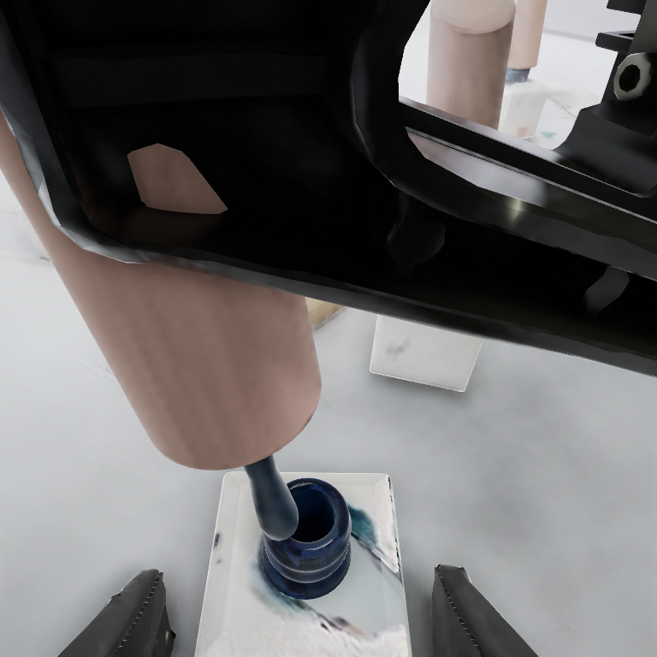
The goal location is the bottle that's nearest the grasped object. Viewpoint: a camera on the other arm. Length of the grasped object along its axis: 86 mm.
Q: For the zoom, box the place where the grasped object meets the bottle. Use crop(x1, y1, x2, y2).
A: crop(80, 297, 440, 657)
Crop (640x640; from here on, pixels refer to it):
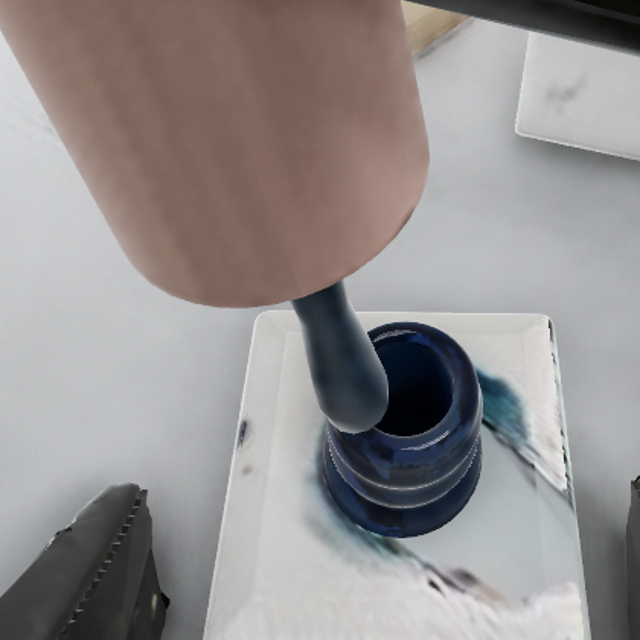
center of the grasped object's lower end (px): (359, 409)
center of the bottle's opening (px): (405, 382)
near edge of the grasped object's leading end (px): (359, 441)
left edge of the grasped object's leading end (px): (327, 412)
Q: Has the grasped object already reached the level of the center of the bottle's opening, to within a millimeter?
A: no
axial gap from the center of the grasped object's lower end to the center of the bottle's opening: 5 mm
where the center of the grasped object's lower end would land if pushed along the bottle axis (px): (361, 438)
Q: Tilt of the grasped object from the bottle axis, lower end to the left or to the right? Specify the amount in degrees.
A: right, 9°
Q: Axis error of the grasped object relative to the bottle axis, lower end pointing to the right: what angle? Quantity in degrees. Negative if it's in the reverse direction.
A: 9
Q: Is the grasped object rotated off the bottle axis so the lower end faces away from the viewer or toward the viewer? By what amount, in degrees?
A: toward, 1°
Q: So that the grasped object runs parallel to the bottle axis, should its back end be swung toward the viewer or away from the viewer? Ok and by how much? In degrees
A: toward, 1°
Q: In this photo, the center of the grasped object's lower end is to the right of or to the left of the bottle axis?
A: left
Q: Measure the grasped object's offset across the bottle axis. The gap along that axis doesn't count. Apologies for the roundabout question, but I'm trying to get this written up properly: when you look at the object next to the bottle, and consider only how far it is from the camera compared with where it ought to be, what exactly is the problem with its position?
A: It's too close to the camera
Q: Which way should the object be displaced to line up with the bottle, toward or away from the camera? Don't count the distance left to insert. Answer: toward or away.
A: away
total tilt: 9°
